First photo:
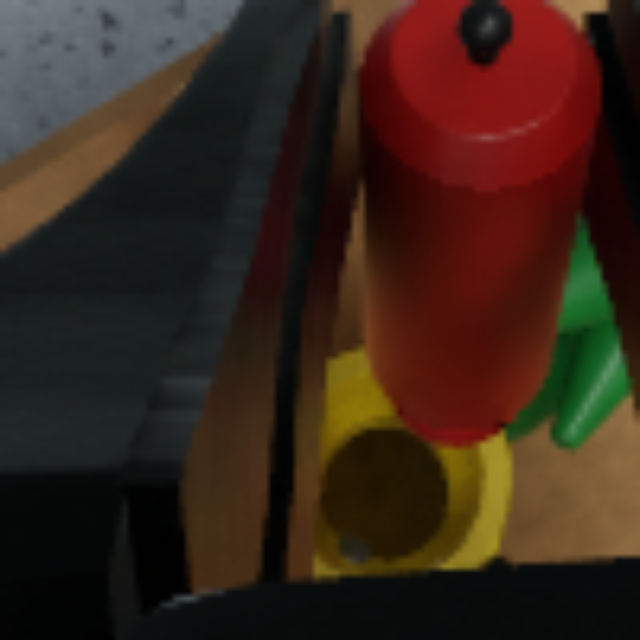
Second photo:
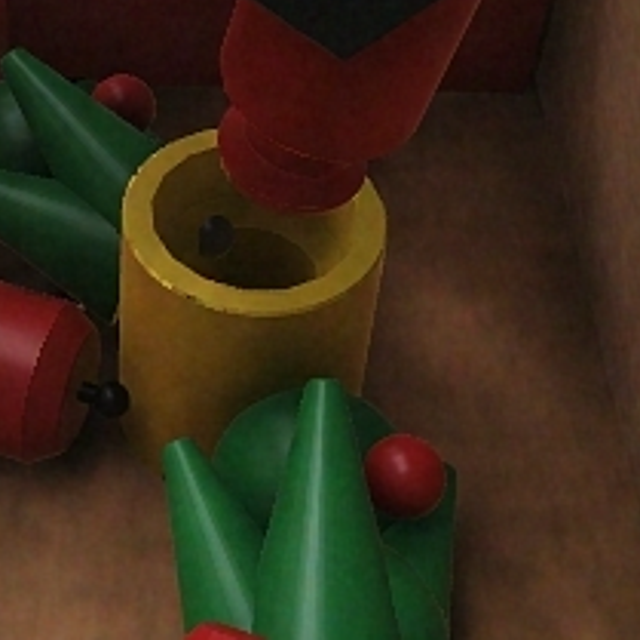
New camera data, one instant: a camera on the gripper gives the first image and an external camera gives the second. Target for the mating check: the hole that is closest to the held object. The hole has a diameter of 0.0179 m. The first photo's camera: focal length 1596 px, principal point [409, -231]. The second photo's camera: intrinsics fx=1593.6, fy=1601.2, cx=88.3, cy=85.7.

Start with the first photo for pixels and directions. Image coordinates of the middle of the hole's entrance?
[385, 474]
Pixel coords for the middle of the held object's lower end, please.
[454, 384]
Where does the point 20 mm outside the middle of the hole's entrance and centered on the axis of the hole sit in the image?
[387, 442]
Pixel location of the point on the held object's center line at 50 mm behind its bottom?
[480, 79]
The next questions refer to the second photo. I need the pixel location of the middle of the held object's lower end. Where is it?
[286, 164]
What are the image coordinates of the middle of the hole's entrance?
[254, 213]
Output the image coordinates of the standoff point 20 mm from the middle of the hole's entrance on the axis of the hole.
[271, 39]
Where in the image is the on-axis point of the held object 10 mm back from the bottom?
[320, 81]
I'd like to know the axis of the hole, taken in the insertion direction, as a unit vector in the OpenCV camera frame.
[0.00, 0.76, 0.65]
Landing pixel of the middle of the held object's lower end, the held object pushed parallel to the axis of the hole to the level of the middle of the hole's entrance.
[273, 280]
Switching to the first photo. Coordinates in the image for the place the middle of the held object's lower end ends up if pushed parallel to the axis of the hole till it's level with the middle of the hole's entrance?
[447, 410]
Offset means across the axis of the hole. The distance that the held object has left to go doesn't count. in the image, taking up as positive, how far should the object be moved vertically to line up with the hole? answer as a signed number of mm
-5.7 mm
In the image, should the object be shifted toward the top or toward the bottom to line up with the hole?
Toward the bottom
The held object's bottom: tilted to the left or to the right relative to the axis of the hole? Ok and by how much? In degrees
0 degrees
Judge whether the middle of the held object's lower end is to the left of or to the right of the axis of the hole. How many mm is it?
right, 6.0 mm
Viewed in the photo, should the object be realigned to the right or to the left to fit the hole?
Left
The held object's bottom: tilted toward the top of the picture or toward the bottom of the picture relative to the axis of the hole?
down
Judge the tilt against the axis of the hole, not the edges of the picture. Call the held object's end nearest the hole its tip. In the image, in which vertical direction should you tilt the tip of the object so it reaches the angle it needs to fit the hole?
Up
